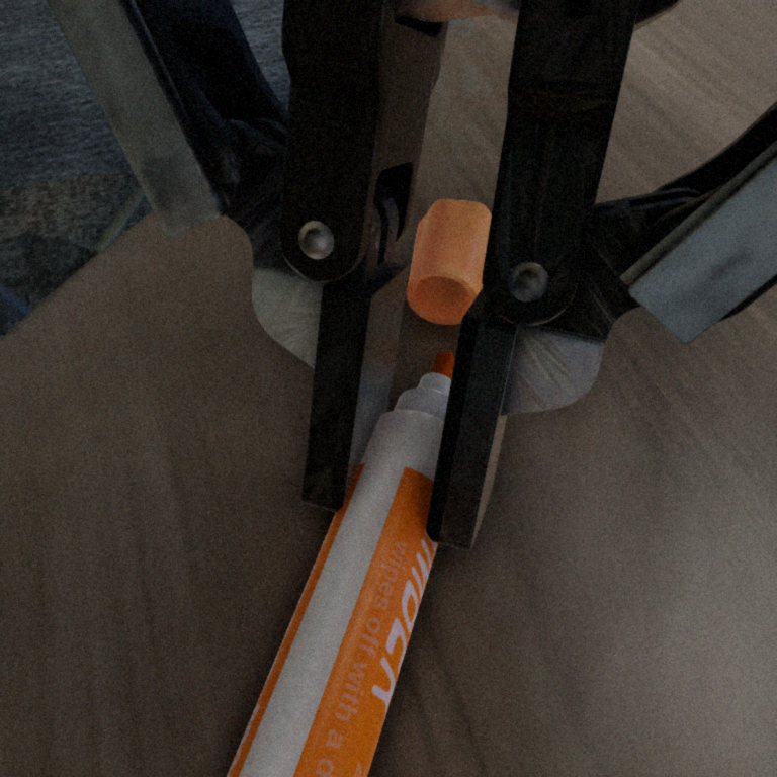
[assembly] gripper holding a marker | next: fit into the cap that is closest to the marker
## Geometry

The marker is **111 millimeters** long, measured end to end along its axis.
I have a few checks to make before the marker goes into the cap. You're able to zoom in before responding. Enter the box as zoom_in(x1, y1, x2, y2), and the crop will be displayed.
zoom_in(260, 240, 560, 540)
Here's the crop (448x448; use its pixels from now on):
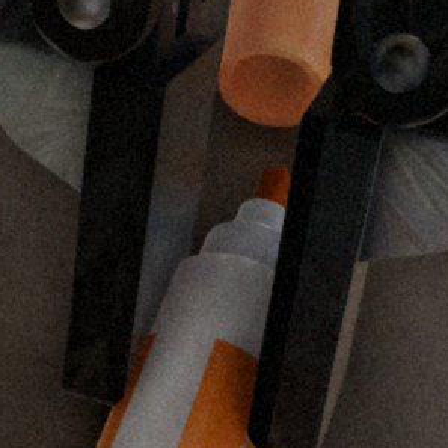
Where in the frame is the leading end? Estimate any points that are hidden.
(280, 175)
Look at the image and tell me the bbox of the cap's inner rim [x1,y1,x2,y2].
[227, 55, 315, 120]
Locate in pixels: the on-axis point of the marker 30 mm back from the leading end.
(211, 367)
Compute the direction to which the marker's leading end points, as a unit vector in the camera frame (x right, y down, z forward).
[0.31, -0.76, 0.58]
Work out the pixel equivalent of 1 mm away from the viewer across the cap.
4.9
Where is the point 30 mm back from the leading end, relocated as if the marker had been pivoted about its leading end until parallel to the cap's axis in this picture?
(232, 372)
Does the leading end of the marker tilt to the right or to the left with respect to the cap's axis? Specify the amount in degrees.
right, 5°
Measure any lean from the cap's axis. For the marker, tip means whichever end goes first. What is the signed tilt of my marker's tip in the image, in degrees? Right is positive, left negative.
5°
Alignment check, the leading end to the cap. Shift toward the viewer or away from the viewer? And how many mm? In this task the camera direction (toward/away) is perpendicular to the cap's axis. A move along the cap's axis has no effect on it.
away, 2.7 mm
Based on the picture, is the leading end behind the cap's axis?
no
